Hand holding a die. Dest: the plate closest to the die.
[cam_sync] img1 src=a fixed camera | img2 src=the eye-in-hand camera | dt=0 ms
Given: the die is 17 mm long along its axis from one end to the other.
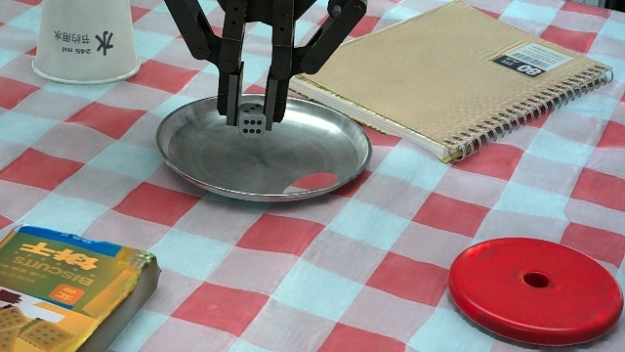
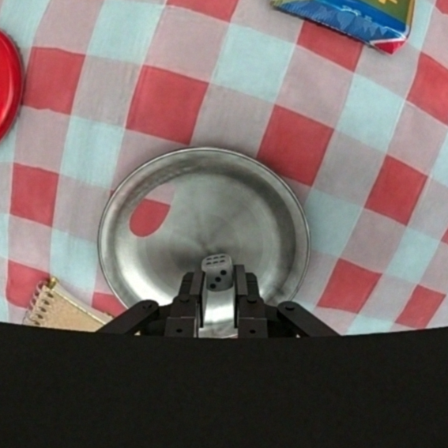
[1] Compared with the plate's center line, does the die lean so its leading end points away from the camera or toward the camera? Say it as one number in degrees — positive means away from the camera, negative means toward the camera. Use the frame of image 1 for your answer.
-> 1
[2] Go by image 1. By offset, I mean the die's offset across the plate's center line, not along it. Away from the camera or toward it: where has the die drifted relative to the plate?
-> Away from it
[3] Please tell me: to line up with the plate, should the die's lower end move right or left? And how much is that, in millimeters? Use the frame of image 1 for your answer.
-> Right, 9.5 mm
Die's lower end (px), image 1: [250, 132]
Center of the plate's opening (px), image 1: [264, 142]
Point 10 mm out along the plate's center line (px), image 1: [265, 128]
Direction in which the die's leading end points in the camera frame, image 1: [-0.11, 0.87, 0.49]
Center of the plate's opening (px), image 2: [202, 255]
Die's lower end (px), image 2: [218, 266]
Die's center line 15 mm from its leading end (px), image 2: [218, 277]
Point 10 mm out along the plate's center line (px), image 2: [202, 262]
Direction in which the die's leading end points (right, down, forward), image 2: [0.03, -0.42, 0.91]
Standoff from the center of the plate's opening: 2.9 mm
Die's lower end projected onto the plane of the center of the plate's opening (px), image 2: [218, 264]
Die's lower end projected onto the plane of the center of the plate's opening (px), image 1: [249, 136]
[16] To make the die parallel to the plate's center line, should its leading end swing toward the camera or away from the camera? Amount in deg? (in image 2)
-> 0°
